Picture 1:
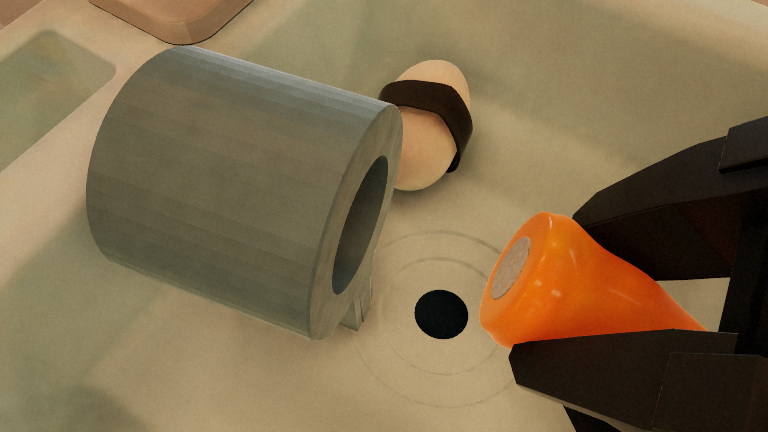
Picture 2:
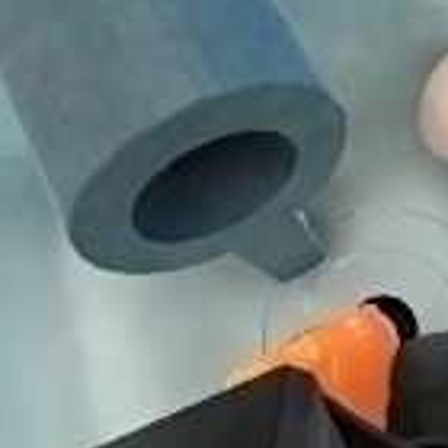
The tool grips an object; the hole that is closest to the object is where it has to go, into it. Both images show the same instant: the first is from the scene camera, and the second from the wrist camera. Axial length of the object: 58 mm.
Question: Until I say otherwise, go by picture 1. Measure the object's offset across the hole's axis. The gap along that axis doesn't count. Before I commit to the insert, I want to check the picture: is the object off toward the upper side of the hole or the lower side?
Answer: It's off toward the upper side in the picture.
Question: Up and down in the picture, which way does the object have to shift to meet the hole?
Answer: Down
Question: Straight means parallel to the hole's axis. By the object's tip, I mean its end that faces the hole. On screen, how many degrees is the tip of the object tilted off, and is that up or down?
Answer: 9.8°, up
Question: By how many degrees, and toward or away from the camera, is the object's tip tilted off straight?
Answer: 12.8 degrees, toward the camera.
